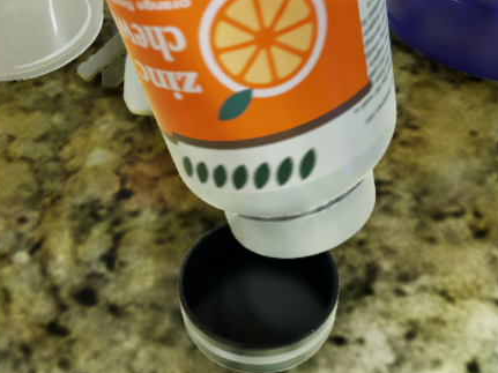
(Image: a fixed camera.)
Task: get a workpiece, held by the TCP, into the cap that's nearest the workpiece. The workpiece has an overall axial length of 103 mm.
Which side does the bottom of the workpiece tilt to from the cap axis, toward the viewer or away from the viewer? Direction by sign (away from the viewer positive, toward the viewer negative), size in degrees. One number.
-7
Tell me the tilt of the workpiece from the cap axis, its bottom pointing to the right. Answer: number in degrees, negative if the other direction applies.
13
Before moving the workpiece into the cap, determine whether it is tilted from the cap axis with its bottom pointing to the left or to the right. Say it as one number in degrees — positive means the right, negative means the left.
13
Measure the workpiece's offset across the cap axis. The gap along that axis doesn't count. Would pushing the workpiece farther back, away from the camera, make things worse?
Yes
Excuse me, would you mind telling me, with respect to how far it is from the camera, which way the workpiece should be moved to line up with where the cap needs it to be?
Nearer the camera
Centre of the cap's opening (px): [257, 278]
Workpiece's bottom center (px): [299, 203]
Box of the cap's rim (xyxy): [182, 219, 334, 345]
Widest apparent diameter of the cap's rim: 152 px
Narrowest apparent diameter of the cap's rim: 125 px
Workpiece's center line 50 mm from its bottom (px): [252, 22]
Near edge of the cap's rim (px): [254, 345]
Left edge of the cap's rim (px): [182, 276]
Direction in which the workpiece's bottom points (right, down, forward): [0.32, 0.64, 0.69]
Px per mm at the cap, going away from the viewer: 3.3
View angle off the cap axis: 34 degrees
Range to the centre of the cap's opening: 16.3 cm
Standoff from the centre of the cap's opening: 7 mm
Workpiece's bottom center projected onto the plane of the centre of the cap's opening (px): [298, 220]
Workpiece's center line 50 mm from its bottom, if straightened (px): [310, 31]
